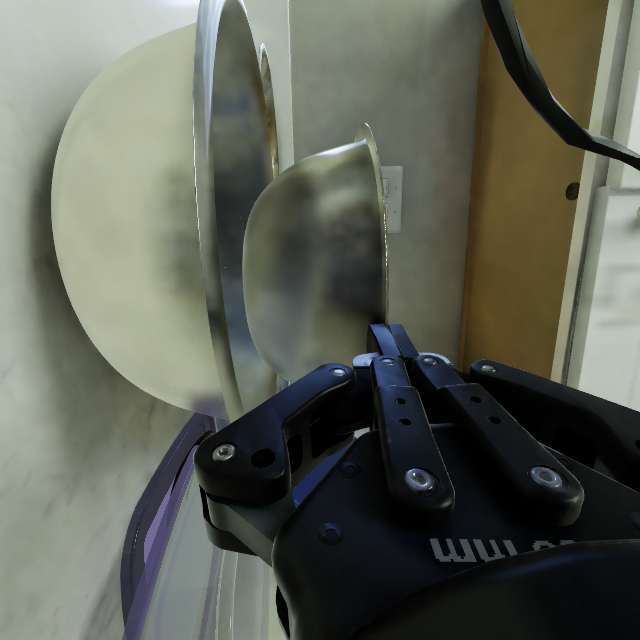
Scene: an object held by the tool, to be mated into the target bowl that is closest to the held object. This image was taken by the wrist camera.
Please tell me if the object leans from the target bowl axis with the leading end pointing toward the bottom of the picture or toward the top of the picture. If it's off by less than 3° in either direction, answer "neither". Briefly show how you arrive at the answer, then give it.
Leading end at (253, 282)
50 mm back along its center line: (323, 280)
If it were straight, that would be at (322, 280)
The difference has a component of 0.0 px toward the top of the picture
At about 1.38 px/mm, that's 0.0 / 1.38 = 0.0 mm
Its rear end leans asin(0.0 / 50) = 0° that way
So: neither
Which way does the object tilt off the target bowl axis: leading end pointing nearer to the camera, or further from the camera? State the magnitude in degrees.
1° further
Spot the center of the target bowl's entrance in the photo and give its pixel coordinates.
(249, 243)
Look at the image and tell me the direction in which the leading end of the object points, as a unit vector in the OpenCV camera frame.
[-1.00, 0.03, -0.02]
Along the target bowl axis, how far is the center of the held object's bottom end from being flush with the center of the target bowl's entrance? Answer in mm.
2.4 mm
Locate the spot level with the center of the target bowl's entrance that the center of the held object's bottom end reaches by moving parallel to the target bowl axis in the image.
(250, 282)
